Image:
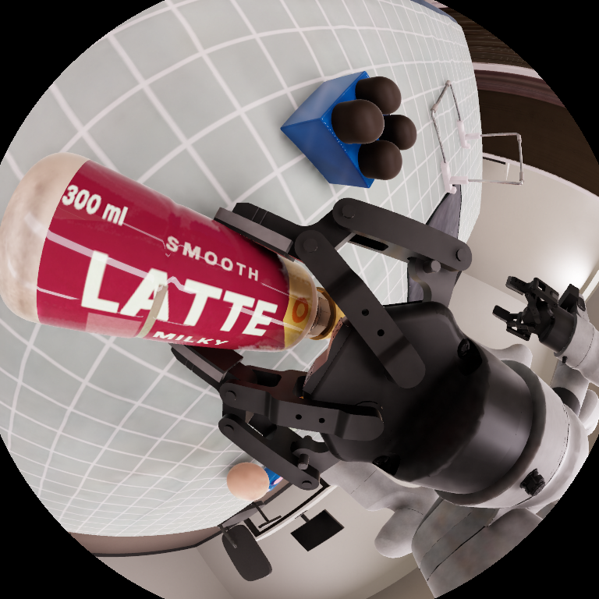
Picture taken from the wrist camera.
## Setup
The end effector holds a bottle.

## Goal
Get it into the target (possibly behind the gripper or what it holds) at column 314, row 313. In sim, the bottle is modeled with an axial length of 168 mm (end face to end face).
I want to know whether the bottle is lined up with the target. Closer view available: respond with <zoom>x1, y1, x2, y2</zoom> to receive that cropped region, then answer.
<zoom>110, 190, 400, 480</zoom>
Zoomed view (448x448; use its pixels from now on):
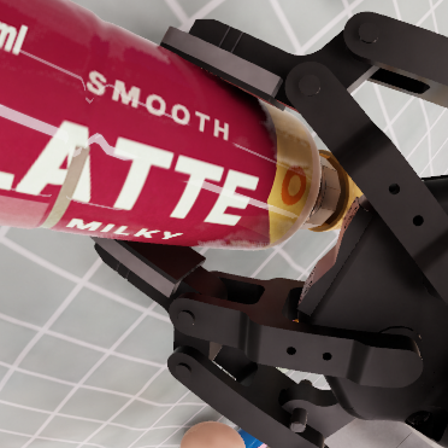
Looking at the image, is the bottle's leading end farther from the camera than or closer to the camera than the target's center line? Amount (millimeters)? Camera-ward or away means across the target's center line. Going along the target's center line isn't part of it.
Closer, 3.1 mm
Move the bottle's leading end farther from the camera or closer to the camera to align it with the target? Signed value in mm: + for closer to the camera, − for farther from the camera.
-3.1
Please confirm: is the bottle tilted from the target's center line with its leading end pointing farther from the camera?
Yes
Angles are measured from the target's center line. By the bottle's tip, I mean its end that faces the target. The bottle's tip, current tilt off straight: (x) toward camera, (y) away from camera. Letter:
y
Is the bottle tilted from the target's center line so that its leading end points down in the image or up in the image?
Down
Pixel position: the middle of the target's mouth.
(316, 190)
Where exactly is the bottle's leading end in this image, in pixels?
(307, 191)
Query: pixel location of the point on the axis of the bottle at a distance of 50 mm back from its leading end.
(232, 170)
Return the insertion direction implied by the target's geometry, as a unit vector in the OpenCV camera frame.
[0.71, 0.06, 0.70]
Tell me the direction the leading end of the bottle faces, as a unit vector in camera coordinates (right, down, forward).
[0.56, 0.20, 0.80]
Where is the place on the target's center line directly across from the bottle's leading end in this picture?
(302, 190)
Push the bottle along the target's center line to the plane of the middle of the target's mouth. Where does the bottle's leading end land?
(321, 191)
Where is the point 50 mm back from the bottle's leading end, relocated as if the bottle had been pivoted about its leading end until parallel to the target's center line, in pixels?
(215, 189)
